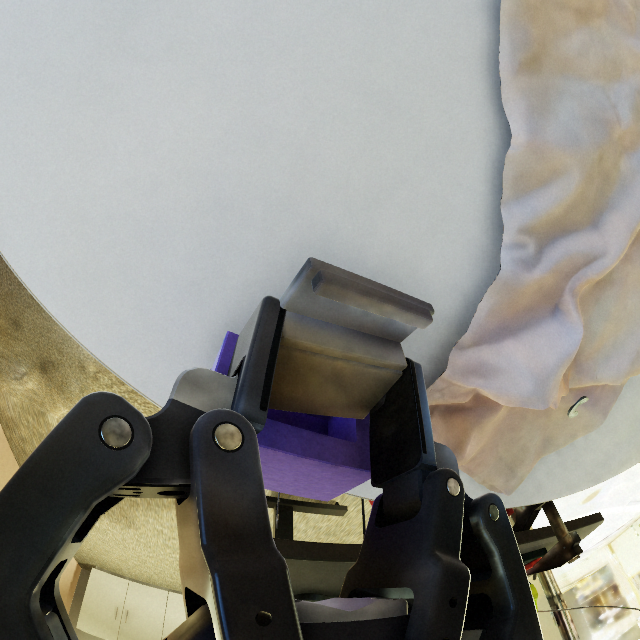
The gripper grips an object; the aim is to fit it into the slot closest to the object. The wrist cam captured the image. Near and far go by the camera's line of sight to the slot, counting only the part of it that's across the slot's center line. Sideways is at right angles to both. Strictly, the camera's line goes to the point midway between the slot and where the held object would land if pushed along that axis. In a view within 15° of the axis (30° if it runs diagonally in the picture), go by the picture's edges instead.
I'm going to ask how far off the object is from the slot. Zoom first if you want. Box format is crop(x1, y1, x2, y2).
crop(160, 230, 420, 490)
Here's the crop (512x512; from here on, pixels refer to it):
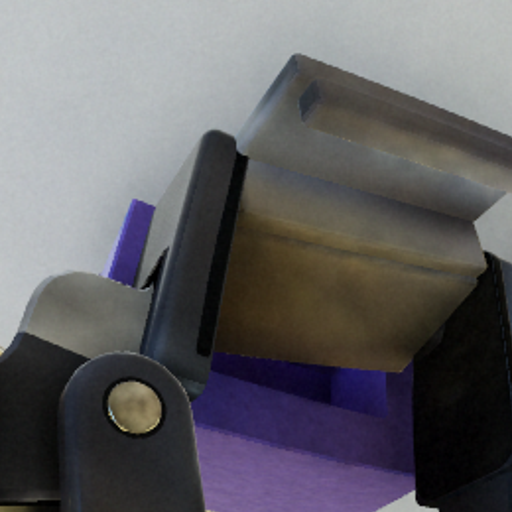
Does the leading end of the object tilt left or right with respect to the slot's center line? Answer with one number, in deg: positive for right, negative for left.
-5
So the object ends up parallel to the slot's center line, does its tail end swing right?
no
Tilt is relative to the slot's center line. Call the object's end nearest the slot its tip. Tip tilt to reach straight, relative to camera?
2° toward the camera.
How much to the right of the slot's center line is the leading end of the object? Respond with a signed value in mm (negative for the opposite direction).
-2.0
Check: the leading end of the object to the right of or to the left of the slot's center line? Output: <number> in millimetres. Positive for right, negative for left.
-2.0
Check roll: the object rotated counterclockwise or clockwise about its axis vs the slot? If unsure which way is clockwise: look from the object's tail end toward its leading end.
counterclockwise
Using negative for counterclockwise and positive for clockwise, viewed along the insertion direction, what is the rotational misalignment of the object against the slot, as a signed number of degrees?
-12°
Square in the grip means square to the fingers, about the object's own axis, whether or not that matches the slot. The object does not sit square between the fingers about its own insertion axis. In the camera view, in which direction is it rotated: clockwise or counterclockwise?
Counterclockwise
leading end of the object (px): (287, 310)
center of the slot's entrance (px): (278, 339)
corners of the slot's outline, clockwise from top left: (170, 253), (383, 327), (387, 419), (147, 350)
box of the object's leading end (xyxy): [165, 236, 399, 375]
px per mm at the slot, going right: 5.8
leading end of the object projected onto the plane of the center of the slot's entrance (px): (270, 330)
